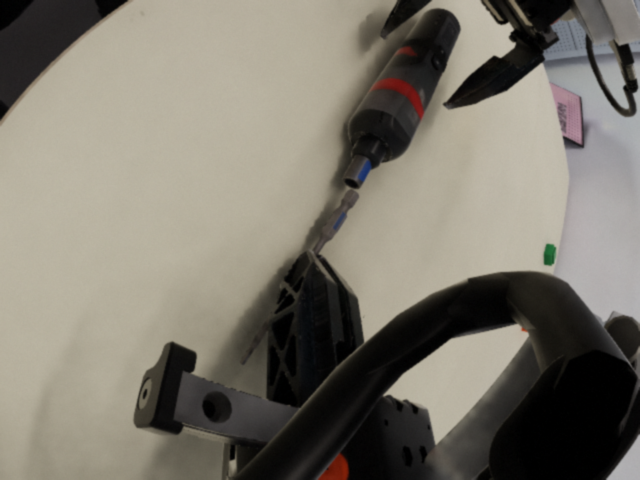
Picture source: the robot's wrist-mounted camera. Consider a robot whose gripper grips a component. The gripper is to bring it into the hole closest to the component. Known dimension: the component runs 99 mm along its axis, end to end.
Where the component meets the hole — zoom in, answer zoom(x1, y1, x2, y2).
zoom(310, 150, 410, 250)
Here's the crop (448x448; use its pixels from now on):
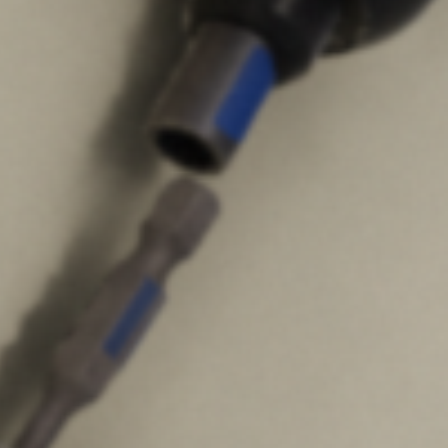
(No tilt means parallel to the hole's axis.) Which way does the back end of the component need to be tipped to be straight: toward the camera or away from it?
The back end needs to be tipped toward the camera.
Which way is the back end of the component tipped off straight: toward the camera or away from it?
The back end is tipped away from the camera.
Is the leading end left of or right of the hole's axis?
Right
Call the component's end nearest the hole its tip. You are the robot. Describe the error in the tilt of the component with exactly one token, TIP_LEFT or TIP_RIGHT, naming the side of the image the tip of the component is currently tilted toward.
TIP_RIGHT
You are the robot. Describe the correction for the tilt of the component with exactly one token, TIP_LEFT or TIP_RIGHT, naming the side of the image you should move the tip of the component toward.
TIP_LEFT
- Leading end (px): [199, 190]
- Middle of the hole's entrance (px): [184, 149]
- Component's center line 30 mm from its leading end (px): [49, 418]
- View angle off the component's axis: 70.9°
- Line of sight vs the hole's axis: 64.0°
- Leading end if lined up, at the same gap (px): [169, 176]
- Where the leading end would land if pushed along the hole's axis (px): [213, 163]
